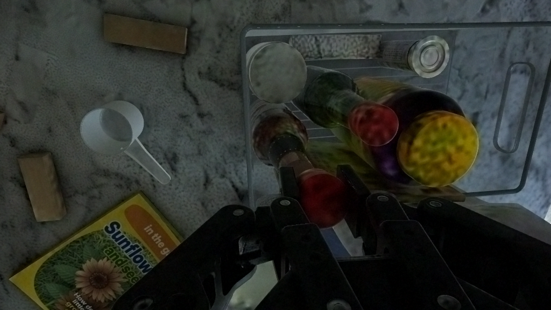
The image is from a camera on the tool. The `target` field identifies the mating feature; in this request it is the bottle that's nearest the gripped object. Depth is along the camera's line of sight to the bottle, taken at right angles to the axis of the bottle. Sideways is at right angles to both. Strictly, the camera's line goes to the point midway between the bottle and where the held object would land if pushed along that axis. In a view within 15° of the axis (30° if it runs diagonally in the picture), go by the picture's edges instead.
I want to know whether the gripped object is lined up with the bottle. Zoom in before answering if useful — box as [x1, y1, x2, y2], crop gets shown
[240, 110, 380, 250]
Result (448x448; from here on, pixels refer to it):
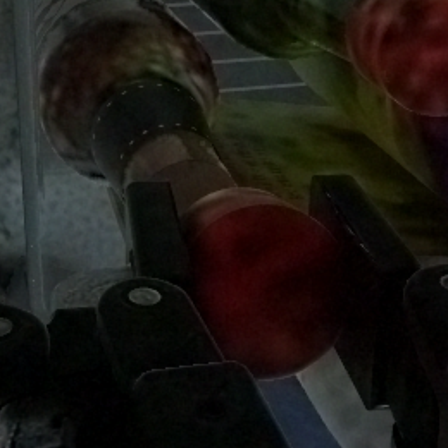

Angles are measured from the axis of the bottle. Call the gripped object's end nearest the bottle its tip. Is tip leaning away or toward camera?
away

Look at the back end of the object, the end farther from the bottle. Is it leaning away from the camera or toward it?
Toward it

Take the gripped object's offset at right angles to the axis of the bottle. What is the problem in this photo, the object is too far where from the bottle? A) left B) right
B

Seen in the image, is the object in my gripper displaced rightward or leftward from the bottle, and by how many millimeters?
Rightward, 3.1 mm

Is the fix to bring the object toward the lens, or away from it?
Away from the lens, 3.3 mm.

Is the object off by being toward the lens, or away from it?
Toward the lens, 3.3 mm.

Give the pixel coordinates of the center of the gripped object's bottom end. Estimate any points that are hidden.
[239, 265]

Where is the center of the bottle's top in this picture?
[189, 211]

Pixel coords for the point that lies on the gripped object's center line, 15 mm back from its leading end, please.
[258, 281]

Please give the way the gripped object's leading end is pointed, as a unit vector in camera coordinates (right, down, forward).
[-0.06, -0.04, 1.00]

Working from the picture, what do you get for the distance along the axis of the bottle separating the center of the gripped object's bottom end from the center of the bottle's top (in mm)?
34.4

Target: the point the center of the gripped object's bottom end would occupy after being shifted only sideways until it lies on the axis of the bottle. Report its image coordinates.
[232, 290]

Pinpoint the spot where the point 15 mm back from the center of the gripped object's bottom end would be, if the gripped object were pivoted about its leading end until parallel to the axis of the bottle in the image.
[265, 308]
